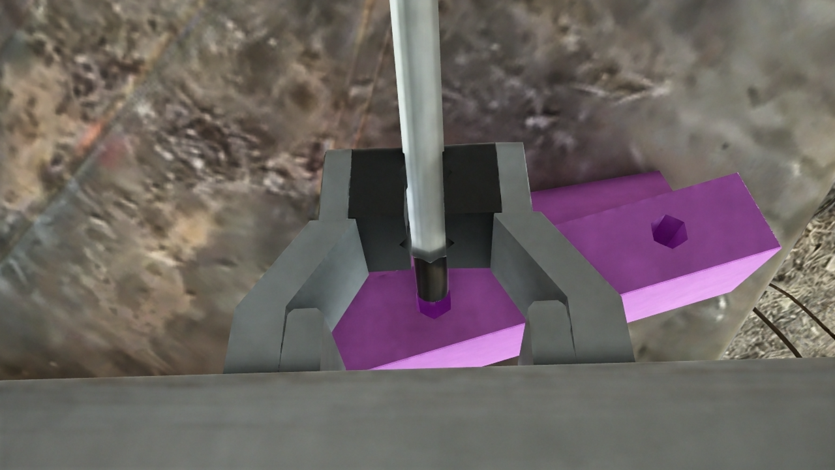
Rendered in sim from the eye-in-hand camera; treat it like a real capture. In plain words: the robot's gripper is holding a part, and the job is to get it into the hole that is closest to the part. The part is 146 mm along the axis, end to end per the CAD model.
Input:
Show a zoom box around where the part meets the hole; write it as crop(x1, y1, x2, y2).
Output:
crop(320, 140, 610, 430)
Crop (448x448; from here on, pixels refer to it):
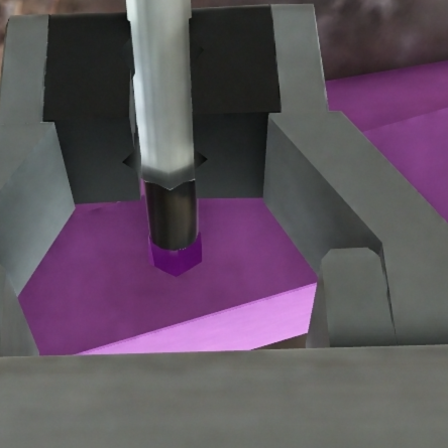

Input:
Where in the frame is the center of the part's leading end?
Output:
[174, 238]

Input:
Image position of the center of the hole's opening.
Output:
[175, 247]

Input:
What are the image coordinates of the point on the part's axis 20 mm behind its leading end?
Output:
[167, 125]

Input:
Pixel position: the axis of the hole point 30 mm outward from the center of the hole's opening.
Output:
[166, 179]

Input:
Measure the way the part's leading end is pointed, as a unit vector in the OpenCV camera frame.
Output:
[0.06, 0.78, 0.62]

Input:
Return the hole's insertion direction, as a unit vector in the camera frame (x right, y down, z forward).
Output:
[0.06, 0.41, 0.91]

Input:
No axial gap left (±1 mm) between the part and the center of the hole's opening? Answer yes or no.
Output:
no

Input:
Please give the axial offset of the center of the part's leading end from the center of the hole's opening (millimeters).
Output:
27 mm

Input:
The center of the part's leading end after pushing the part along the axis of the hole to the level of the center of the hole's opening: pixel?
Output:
[180, 291]

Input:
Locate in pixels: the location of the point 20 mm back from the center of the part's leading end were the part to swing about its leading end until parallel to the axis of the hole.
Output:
[167, 184]

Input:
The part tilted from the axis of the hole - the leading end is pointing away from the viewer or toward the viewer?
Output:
toward

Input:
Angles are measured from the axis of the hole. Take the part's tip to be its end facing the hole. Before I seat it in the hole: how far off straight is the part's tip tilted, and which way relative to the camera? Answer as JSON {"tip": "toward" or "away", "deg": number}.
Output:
{"tip": "toward", "deg": 27}

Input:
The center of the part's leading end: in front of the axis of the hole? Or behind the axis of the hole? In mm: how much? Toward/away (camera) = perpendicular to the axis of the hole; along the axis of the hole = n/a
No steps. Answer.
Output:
in front, 8 mm

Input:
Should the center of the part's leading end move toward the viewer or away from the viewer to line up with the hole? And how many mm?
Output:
away, 8 mm

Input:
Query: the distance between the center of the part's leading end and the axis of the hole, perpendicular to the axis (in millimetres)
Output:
8 mm

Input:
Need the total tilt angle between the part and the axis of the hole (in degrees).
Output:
27 degrees
